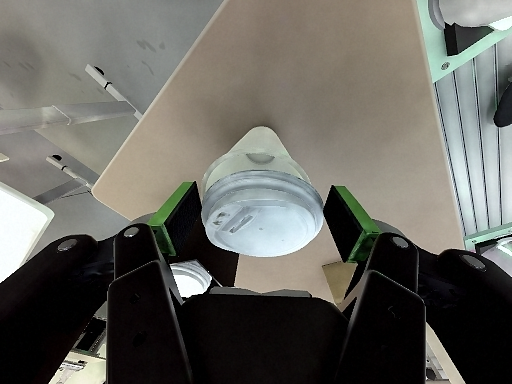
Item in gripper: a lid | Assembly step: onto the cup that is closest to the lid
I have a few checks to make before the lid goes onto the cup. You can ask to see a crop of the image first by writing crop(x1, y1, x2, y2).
crop(150, 100, 350, 300)
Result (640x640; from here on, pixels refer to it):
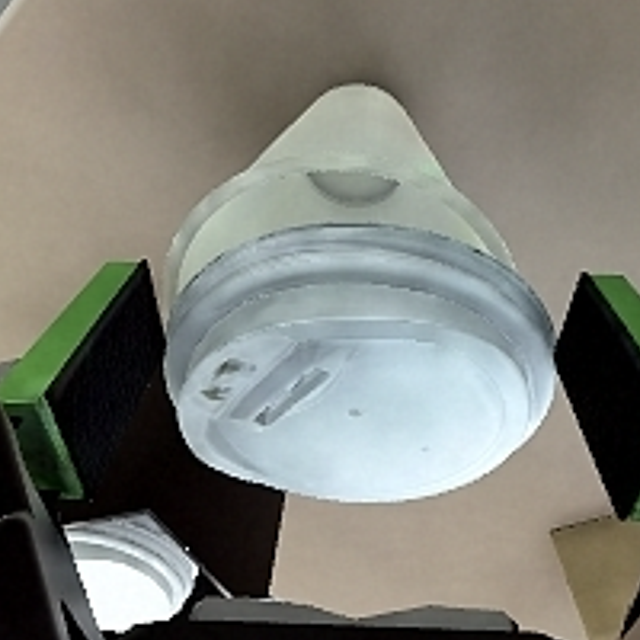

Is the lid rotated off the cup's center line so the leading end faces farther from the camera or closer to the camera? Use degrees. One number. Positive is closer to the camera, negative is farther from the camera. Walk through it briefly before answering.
If it were straight, the lid would be seen about 43° from end-on
It's seen about 52° from end-on
Its back end leans 52 - 43 = 9° farther from the camera, so its leading end points closer to the camera
Final answer: 9

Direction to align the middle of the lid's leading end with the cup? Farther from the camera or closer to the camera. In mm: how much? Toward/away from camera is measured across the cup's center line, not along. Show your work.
Leading end at [356, 377], cup at [338, 332]
Gap along the axis ≈ 7.6 mm
Pushed straight on, it lands at [357, 357]
Its miss has a component of 23.9 px farther from the camera
Scale that way ≈ 3.08 px/mm
Offset = 23.9 / 3.08 = 7.8 mm
Final answer: closer, 7.8 mm

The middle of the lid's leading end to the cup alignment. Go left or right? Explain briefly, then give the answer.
Leading end at [356, 377], cup at [338, 332]
Gap along the axis ≈ 7.6 mm
Pushed straight on, it lands at [357, 357]
Its miss has a component of 20.7 px right
Scale that way ≈ 3.94 px/mm
Offset = 20.7 / 3.94 = 5.3 mm
Final answer: left

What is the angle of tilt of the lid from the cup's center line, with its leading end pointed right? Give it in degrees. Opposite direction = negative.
-1
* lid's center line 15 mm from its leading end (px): [354, 431]
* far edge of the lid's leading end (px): [347, 470]
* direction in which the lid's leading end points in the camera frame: [0.05, -0.68, 0.73]
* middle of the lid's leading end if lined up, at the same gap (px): [336, 351]
